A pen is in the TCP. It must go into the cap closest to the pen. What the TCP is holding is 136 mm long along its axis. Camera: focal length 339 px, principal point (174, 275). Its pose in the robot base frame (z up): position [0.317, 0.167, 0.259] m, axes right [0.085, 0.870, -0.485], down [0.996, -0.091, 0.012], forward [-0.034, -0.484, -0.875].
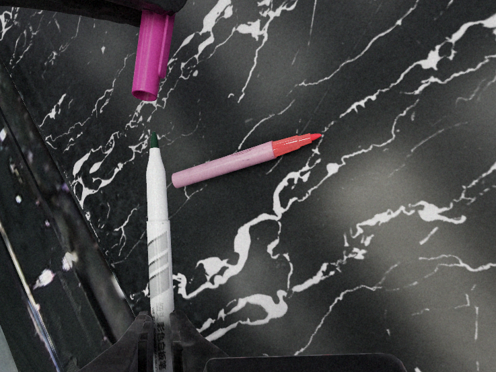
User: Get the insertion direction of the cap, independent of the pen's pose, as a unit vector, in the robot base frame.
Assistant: [-0.96, 0.29, 0.01]
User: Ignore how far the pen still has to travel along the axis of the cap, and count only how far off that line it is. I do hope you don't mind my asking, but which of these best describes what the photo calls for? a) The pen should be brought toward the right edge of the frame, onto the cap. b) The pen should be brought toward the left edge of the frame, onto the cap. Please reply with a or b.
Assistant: b
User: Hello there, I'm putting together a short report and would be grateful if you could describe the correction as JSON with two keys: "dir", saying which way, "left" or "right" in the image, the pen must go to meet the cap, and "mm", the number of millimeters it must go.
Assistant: {"dir": "left", "mm": 6.0}
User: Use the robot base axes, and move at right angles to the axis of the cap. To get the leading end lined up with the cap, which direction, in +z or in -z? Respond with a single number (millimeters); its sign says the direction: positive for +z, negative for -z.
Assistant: -1.3
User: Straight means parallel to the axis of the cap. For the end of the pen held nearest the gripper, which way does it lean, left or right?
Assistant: right
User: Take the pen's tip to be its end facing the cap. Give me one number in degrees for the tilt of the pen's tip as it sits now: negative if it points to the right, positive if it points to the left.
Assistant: +12°
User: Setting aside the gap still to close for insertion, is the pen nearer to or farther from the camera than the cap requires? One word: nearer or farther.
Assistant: nearer
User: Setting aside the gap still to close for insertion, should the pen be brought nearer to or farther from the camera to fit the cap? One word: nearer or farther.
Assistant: farther
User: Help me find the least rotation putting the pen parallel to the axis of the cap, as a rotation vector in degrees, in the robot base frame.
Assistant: [-2, -6, -10]
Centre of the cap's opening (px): (144, 96)
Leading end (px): (153, 131)
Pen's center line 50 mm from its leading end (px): (159, 253)
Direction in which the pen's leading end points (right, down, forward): [-0.04, -0.99, -0.13]
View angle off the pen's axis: 74°
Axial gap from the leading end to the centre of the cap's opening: 14.9 mm
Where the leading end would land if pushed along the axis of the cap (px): (159, 93)
